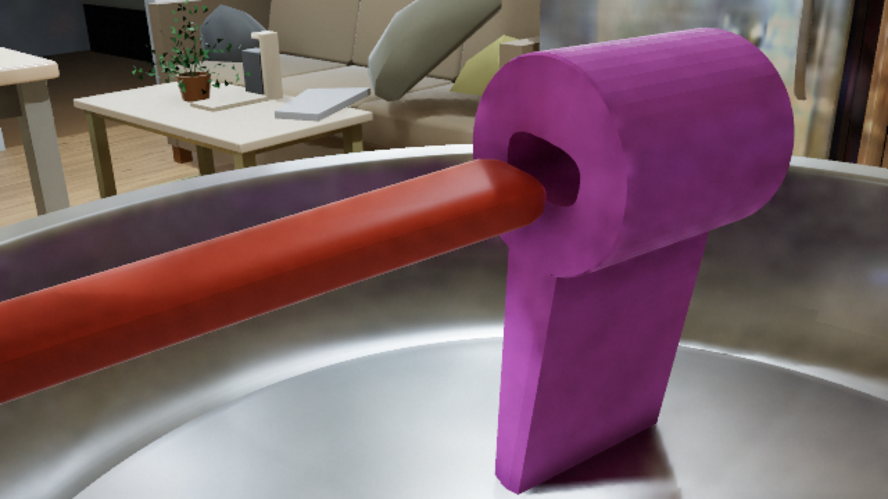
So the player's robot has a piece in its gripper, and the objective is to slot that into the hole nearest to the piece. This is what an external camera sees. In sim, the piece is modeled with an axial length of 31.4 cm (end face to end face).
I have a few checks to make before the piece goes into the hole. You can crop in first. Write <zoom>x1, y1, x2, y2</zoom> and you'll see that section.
<zoom>220, 0, 650, 430</zoom>
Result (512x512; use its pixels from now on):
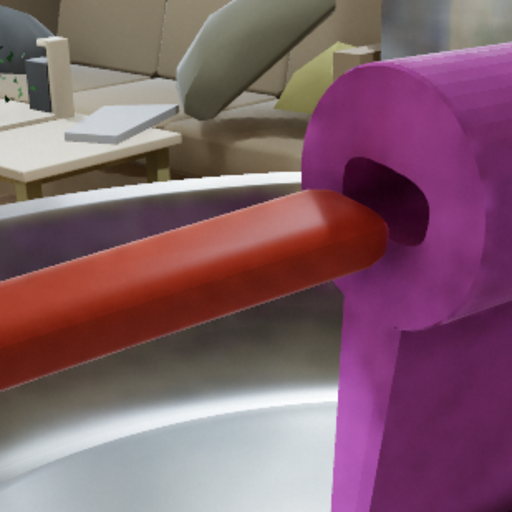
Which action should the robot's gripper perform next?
Swing the piece's back end 3° up in the image, pivoting on its leading end. Move the piece 2 mm up in the image and 4 mm toward the camera. Then slide it straight in.
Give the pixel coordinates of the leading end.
(365, 219)
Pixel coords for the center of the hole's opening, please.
(383, 200)
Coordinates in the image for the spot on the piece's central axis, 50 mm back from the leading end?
(55, 317)
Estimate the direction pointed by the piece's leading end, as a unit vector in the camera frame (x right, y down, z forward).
[0.80, -0.28, 0.53]
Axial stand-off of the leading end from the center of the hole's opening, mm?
1 mm
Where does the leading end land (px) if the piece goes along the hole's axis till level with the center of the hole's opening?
(368, 218)
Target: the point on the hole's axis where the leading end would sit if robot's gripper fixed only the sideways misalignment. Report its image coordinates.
(380, 201)
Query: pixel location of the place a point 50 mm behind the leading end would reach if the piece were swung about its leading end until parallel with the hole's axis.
(52, 299)
